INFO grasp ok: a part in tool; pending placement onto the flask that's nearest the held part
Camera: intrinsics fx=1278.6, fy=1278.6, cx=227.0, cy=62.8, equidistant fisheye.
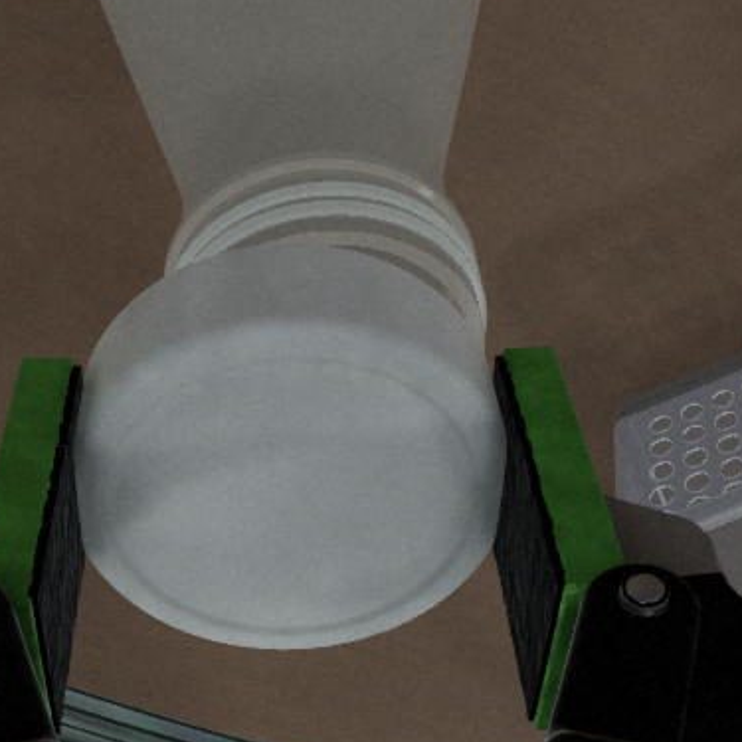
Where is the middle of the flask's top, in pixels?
(329, 359)
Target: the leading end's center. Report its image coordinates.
(287, 415)
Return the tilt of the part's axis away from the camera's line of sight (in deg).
38°
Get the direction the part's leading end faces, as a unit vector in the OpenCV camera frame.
[0.01, -0.38, 0.92]
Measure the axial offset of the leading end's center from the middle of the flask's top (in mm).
14.5 mm
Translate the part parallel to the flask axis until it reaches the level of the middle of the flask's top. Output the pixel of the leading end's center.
(283, 343)
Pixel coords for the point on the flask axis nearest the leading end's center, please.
(335, 431)
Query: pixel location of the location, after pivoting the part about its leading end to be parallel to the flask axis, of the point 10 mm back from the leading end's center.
(289, 470)
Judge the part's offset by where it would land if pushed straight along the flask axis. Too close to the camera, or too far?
Too close.
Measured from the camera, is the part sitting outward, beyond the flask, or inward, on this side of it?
Inward
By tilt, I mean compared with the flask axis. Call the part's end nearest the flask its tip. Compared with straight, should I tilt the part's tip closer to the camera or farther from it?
Closer to the camera.
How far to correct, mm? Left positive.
-6.2 mm
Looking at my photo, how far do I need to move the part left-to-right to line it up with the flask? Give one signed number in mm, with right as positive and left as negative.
+6.2 mm
